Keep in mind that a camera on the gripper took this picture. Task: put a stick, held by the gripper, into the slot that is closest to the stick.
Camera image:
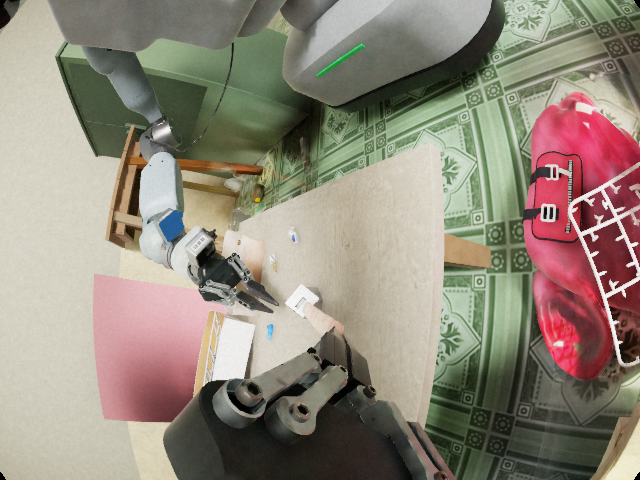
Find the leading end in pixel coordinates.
(305, 306)

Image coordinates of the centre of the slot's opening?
(300, 302)

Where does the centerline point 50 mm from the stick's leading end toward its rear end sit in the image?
(310, 311)

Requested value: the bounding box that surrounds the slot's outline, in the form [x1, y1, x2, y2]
[294, 296, 306, 309]

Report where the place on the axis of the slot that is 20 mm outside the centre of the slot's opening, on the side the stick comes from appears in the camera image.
(300, 300)

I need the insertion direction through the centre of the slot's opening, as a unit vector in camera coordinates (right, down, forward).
[-0.06, 0.35, 0.94]

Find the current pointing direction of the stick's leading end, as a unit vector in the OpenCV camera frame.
[-0.15, 0.15, 0.98]

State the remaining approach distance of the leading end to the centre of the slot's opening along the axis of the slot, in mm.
Hard to tell from nearly end-on: roughly 0 to 32 mm. A side view would settle it.

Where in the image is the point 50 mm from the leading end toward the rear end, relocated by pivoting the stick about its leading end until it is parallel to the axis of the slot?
(305, 301)

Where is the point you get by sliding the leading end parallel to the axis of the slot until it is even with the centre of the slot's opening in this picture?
(305, 307)

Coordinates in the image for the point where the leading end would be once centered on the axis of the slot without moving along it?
(300, 302)

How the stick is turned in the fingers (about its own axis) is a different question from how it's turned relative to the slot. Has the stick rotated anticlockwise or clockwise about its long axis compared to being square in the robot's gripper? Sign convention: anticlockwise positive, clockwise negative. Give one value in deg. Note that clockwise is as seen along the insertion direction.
+14

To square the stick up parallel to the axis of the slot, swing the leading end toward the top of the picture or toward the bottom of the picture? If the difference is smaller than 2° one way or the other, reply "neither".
down

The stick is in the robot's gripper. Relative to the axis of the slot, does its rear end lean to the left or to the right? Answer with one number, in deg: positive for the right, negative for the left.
+6

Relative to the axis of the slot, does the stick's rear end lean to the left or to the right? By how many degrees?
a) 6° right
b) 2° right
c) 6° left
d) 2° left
a

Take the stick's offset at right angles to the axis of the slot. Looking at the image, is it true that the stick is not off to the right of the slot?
No

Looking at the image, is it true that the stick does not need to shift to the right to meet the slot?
Yes

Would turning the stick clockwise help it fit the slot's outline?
Yes.

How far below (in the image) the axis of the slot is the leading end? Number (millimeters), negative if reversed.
+5.0

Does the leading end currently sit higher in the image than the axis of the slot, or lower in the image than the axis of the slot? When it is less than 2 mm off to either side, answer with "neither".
lower
